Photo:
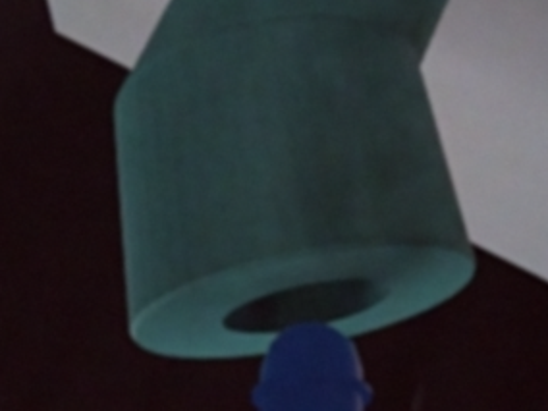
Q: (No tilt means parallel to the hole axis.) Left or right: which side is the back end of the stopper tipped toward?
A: Left

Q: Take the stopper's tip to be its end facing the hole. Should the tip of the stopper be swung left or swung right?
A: It should be swung left.

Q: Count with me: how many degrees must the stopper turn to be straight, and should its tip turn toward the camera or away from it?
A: 10 degrees, toward the camera.
